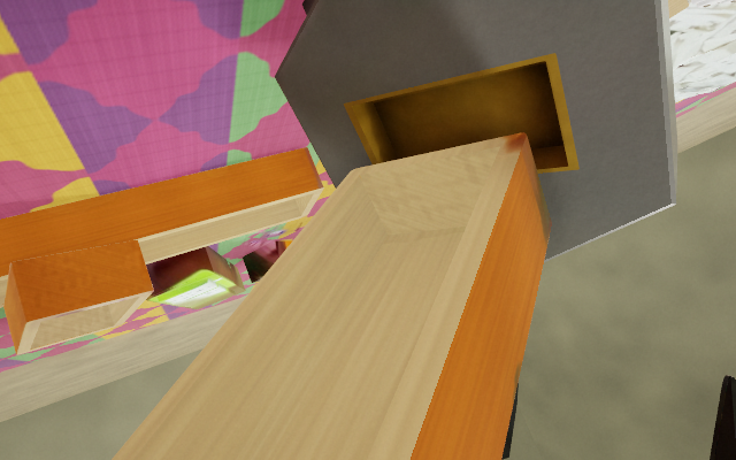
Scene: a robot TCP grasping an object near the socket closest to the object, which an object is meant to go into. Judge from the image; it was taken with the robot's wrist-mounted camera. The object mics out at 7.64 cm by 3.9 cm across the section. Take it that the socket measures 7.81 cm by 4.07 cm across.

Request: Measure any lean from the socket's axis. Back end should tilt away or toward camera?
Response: away
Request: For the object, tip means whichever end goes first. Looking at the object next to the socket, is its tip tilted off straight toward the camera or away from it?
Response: Its tip is tilted off away from the camera.
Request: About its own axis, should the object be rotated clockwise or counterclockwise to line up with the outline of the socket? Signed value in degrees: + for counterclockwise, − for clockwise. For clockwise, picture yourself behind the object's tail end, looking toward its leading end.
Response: -2
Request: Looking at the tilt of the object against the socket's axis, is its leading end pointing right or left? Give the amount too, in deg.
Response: 0°
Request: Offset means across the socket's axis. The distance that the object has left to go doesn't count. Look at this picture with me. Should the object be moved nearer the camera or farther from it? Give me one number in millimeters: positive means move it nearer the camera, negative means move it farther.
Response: +21.9 mm
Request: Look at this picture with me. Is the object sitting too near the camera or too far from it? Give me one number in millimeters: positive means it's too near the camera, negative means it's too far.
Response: -21.9 mm
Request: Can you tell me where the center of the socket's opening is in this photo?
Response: [452, 134]
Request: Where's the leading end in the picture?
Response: [446, 193]
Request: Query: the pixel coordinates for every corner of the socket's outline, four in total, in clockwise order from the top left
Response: [351, 106], [545, 60], [568, 166], [388, 184]
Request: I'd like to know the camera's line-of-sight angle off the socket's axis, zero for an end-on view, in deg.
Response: 36
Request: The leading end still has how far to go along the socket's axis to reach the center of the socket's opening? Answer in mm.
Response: 7.5 mm
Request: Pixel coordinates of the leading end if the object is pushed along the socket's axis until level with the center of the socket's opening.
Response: [451, 182]
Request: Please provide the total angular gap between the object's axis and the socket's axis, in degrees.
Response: 5
